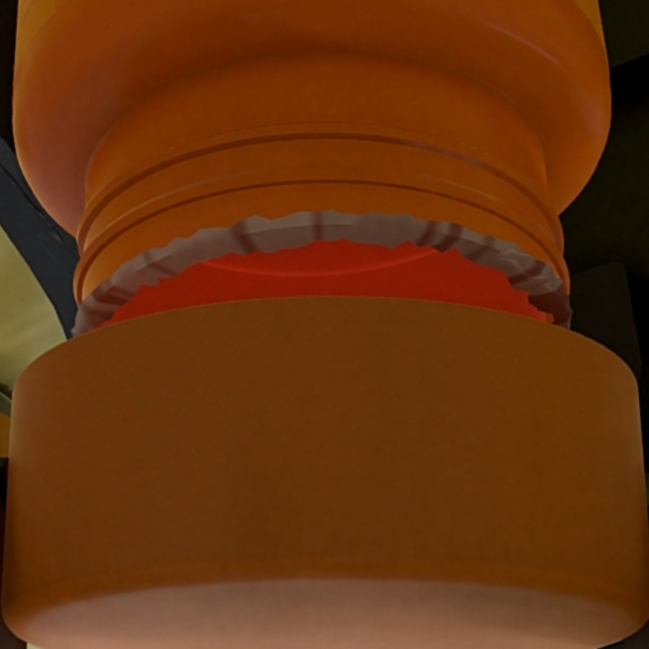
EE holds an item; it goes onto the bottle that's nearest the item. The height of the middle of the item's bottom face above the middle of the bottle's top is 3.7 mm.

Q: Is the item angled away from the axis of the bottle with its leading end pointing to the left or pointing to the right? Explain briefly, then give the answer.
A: Leading end at (325, 406)
10 mm back along its center line: (326, 526)
If it were straight, that would be at (330, 522)
The difference has a component of 4.8 px to the left
At about 12.66 px/mm, that's 4.8 / 12.66 = 0.4 mm
Its back end leans asin(0.4 / 10) = 2° that way, so its leading end points to the right
Answer: Right
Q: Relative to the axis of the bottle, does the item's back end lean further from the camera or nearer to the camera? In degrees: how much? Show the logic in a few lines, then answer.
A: If it were straight, the item would be seen about 66° from end-on
It's seen about 73° from end-on
Its back end leans 73 - 66 = 7° further from the camera, so its leading end points nearer to the camera
Answer: Further, 7°
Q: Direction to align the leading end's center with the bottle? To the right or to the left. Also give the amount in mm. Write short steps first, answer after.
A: Leading end at (325, 406), bottle at (326, 347)
Gap along the axis ≈ 3.7 mm
Pushed straight on, it lands at (323, 365)
Its miss has a component of 3.9 px to the left
Scale that way ≈ 12.21 px/mm
Offset = 3.9 / 12.21 = 0.3 mm
Answer: Right, 0.3 mm
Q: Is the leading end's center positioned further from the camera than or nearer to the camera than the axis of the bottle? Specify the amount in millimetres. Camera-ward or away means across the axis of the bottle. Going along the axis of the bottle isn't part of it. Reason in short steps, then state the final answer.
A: Leading end at (325, 406), bottle at (326, 347)
Gap along the axis ≈ 3.7 mm
Pushed straight on, it lands at (323, 365)
Its miss has a component of 17.2 px further from the camera
Scale that way ≈ 5.24 px/mm
Offset = 17.2 / 5.24 = 3.3 mm
Answer: Further, 3.3 mm
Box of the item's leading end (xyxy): [13, 293, 637, 483]
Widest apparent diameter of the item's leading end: 624 px
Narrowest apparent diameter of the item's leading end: 189 px
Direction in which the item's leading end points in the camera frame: [-0.01, -0.93, 0.37]
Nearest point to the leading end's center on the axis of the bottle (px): (328, 389)
